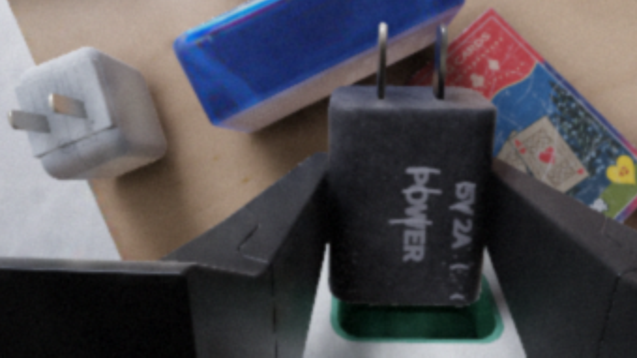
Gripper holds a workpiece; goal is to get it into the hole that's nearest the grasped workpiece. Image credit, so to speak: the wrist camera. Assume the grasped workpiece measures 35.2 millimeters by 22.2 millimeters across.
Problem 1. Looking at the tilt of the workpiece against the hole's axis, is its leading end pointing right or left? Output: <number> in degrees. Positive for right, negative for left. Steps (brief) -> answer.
Leading end at (400, 276)
50 mm back along its center line: (410, 76)
If it were straight, that would be at (407, 82)
The difference has a component of 1.9 px right
At about 4.7 px/mm, that's 1.9 / 4.7 = 0.4 mm
Its rear end leans asin(0.4 / 50) = 0° that way
Answer: 0
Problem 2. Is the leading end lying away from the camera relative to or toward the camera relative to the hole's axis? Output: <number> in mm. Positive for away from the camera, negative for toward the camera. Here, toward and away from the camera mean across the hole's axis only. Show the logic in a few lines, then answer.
Leading end at (400, 276), hole at (412, 298)
Gap along the axis ≈ 5.3 mm
Pushed straight in, it lands at (400, 293)
Its miss has a component of 2.8 px away from the camera
Scale that way ≈ 3.03 px/mm
Offset = 2.8 / 3.03 = 0.9 mm
Answer: 0.9
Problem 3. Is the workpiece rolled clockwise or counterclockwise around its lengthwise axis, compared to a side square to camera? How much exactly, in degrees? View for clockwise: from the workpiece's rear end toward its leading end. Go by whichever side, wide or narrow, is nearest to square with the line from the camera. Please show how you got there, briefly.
Across its leading end, its midline runs from (329, 275) to (472, 278)
Square to the camera, that would run from (330, 269) to (474, 284)
So it's rolled about 8° counterclockwise
Answer: Counterclockwise, 8 deg
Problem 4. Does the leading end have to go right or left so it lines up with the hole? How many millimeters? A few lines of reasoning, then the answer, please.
Leading end at (400, 276), hole at (412, 298)
Gap along the axis ≈ 5.3 mm
Pushed straight in, it lands at (400, 293)
Its miss has a component of 12.5 px left
Scale that way ≈ 4.1 px/mm
Offset = 12.5 / 4.1 = 3.0 mm
Answer: Right, 3.0 mm
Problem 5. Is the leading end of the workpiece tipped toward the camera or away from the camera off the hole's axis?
Toward
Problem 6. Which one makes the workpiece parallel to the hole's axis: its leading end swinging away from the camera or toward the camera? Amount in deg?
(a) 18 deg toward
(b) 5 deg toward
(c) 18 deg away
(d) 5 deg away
d
